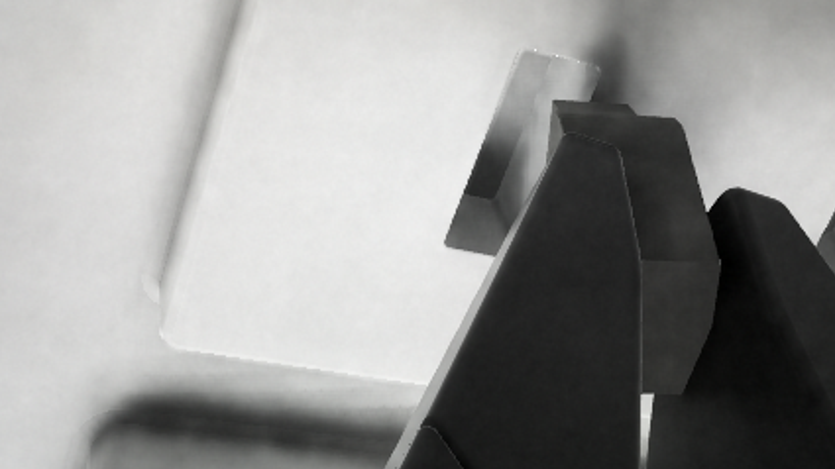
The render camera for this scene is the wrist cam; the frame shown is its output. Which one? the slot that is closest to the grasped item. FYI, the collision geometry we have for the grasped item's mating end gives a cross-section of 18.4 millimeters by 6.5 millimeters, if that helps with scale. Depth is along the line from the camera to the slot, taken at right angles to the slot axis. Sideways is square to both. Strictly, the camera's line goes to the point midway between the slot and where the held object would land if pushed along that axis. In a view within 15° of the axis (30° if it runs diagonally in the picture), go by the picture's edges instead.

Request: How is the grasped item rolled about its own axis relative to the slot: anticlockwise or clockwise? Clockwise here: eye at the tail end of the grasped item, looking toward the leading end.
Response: Anticlockwise
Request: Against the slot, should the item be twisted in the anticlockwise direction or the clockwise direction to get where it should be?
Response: clockwise
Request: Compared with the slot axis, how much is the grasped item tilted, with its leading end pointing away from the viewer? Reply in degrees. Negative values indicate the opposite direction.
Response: 14
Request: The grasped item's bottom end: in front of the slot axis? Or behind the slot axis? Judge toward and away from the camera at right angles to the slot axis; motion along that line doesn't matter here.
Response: Behind
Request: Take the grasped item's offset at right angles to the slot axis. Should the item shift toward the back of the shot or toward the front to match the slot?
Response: Toward the front
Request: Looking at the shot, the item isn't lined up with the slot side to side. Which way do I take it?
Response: Left
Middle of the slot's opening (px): (521, 159)
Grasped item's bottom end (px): (579, 206)
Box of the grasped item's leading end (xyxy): [531, 99, 629, 307]
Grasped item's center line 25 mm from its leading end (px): (643, 323)
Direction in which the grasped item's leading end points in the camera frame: [-0.14, -0.33, 0.93]
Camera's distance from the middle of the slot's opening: 10.9 cm
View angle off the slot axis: 32°
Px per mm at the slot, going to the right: 11.7
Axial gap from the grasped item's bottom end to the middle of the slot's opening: 3.0 mm
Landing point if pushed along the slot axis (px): (569, 189)
